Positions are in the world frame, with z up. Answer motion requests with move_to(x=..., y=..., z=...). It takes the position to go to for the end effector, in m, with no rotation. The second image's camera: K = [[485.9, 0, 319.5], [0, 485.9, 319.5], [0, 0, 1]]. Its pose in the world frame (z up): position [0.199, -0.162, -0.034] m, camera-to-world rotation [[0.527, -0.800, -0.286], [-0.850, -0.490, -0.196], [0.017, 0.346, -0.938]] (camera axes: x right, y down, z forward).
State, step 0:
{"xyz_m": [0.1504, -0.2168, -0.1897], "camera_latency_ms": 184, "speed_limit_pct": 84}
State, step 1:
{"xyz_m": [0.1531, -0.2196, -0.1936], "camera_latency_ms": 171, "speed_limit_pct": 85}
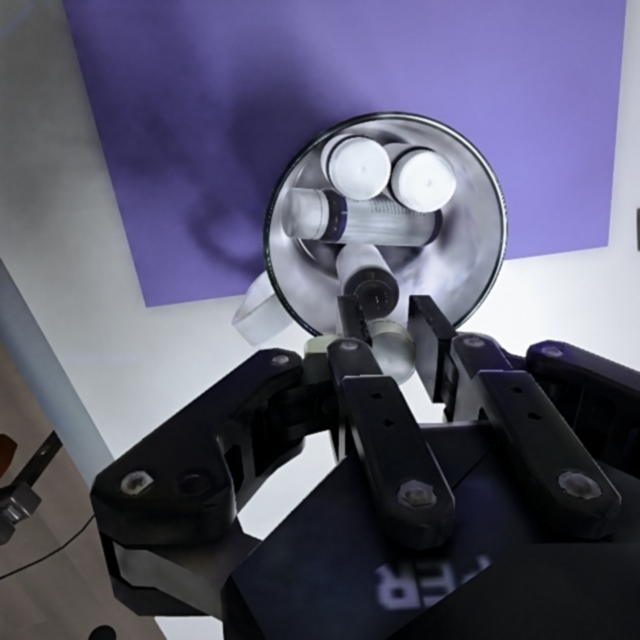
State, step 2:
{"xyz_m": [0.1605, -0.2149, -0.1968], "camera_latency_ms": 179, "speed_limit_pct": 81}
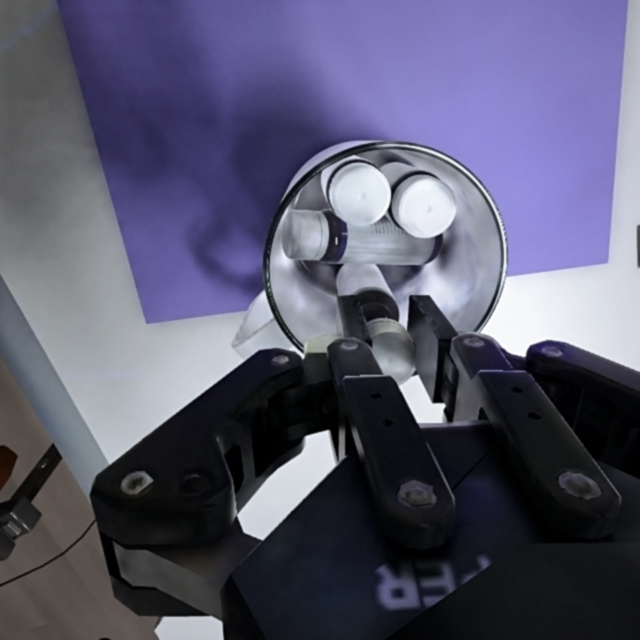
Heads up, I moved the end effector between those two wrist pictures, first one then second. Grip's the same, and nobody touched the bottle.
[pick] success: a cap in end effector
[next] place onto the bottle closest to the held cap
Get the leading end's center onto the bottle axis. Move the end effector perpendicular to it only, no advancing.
move_to(x=0.1604, y=-0.2153, z=-0.1968)
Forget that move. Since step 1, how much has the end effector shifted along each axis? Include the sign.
[0.0074, 0.0047, -0.0032]
